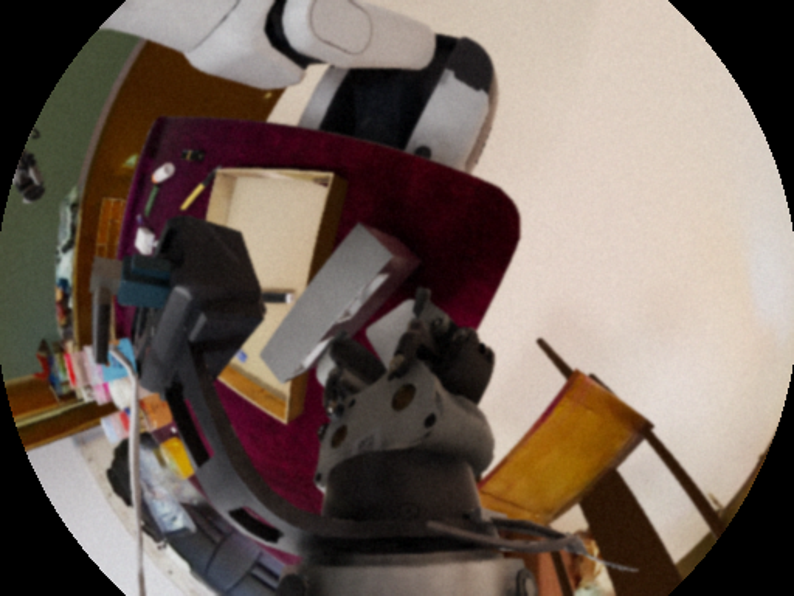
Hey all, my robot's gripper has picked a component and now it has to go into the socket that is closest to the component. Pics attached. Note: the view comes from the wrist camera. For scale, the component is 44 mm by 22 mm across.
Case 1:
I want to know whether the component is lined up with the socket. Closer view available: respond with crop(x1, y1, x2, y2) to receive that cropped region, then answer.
crop(320, 220, 480, 380)
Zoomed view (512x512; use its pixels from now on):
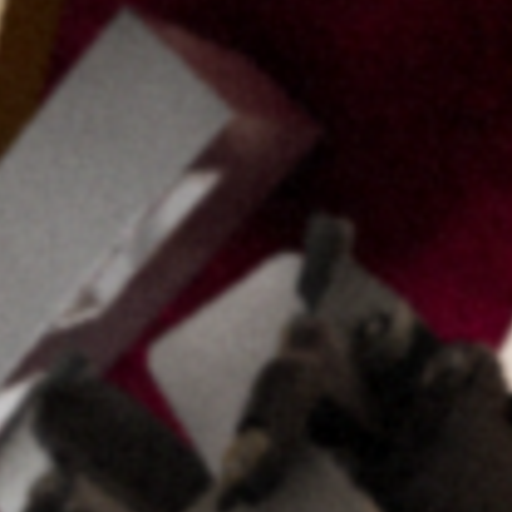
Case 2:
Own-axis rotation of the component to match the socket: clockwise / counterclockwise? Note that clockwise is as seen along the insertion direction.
Counterclockwise
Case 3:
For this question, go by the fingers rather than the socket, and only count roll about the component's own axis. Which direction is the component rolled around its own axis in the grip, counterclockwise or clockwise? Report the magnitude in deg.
16° clockwise
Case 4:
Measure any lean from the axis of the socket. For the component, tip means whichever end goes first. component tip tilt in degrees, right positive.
10
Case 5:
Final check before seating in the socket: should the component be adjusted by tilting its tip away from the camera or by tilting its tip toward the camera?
It should be adjusted by tilting its tip 10° toward the camera.
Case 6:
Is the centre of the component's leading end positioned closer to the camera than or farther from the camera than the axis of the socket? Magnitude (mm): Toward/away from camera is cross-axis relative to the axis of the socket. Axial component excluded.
Can't tell exactly from this view: probably between 22 mm closer and 0 mm. A closer look or another angle would help.
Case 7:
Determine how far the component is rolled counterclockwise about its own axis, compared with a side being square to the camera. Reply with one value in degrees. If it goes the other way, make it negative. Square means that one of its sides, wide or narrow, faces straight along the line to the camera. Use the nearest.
5
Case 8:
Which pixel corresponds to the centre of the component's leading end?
(226, 307)
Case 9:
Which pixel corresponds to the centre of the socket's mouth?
(137, 250)
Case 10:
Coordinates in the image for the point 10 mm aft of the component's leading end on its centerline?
(249, 341)
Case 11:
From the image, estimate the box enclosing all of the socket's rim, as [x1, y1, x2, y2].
[61, 183, 212, 320]
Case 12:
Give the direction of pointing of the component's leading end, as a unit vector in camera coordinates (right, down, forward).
[-0.53, -0.78, 0.33]
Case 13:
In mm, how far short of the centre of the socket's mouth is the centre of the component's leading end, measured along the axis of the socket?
26 mm
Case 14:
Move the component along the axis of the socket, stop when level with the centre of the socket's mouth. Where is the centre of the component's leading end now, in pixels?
(152, 229)
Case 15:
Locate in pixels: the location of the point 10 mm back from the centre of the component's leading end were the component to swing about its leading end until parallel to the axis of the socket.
(255, 337)
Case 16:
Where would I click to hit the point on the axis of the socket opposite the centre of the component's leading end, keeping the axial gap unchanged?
(210, 327)
